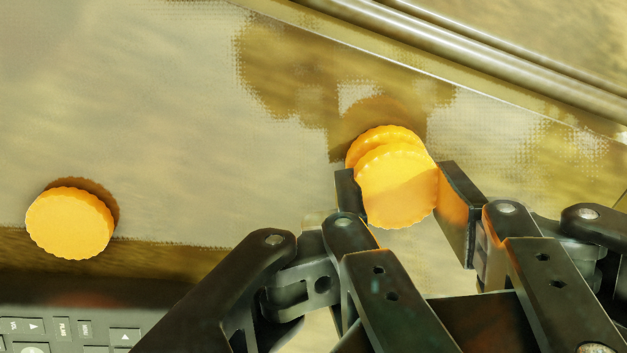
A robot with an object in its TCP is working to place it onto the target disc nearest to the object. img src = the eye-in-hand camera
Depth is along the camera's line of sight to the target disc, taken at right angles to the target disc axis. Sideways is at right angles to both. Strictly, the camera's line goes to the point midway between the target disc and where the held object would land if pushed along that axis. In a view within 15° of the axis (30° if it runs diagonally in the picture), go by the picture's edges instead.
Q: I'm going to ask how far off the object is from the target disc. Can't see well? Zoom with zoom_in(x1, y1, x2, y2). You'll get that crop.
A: zoom_in(320, 90, 470, 240)
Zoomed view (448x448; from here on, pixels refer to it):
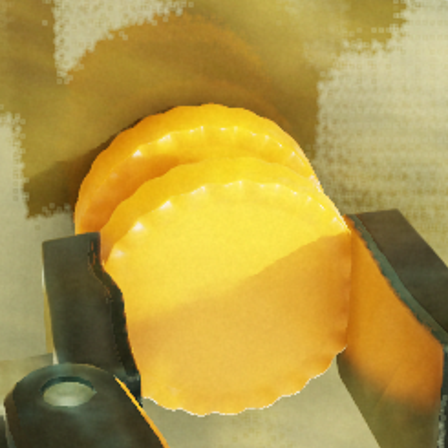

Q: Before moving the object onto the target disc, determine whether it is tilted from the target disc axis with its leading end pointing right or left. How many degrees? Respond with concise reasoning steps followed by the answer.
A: Leading end at (217,274)
10 mm back along its center line: (234,319)
If it were straight, that would be at (233,320)
The difference has a component of 1.6 px right
At about 8.89 px/mm, that's 1.6 / 8.89 = 0.2 mm
Its back end leans asin(0.2 / 10) = 1° that way, so its leading end points left
Final answer: Left, 1°

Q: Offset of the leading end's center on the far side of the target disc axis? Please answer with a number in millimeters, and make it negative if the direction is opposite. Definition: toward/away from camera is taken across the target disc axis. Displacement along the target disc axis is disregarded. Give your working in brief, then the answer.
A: Leading end at (217,274), target disc at (204,239)
Gap along the axis ≈ 11.1 mm
Pushed straight on, it lands at (201,229)
Its miss has a component of 11.2 px to the near side
Scale that way ≈ 6.72 px/mm
Offset = 11.2 / 6.72 = 1.7 mm
Final answer: -1.7
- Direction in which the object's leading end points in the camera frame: [-0.05, -0.49, 0.87]
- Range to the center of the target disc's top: 18.6 cm
